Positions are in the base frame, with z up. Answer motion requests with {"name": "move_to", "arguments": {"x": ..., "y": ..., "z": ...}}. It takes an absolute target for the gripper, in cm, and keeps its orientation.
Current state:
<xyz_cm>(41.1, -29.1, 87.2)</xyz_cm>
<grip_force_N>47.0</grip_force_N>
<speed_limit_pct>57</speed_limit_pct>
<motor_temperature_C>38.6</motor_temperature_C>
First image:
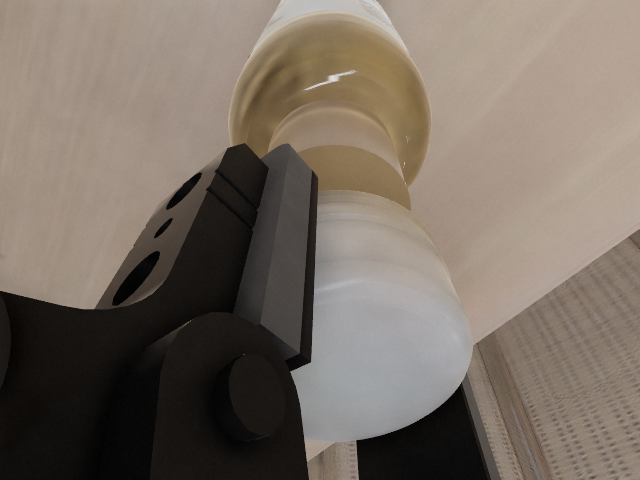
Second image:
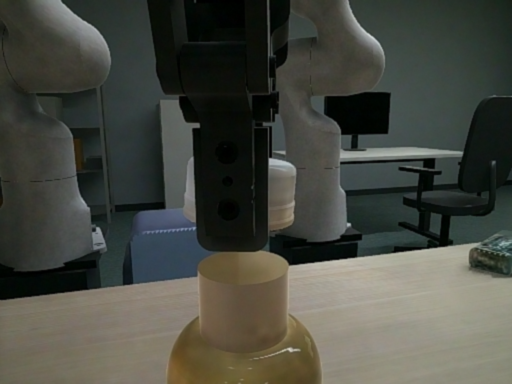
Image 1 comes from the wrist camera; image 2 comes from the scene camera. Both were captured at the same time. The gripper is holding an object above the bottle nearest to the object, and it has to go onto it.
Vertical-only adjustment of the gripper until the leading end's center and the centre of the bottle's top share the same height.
{"name": "move_to", "arguments": {"x": 41.1, "y": -29.1, "z": 85.2}}
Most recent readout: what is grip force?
47.0 N
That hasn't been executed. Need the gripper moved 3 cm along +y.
{"name": "move_to", "arguments": {"x": 41.1, "y": -26.1, "z": 87.2}}
